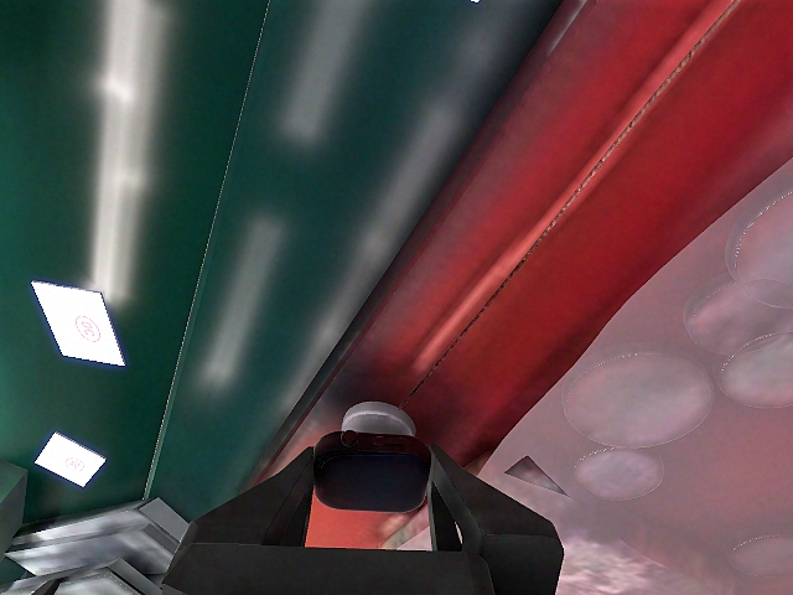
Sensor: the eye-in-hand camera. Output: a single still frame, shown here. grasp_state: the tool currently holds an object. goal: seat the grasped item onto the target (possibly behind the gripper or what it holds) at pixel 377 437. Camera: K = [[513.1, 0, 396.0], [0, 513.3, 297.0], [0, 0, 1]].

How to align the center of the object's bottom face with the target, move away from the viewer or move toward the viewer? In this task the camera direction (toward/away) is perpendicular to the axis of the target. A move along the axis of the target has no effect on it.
Toward
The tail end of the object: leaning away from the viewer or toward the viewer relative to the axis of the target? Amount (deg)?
2° toward
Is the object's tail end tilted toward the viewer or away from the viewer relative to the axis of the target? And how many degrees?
2° toward
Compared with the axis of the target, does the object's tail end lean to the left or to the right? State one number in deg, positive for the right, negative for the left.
8
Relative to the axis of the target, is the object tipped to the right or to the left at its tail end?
Right
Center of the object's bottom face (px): (372, 459)
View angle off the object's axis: 54°
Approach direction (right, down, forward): [0.15, -0.59, 0.79]
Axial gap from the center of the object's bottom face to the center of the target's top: 9.4 mm
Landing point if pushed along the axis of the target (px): (376, 439)
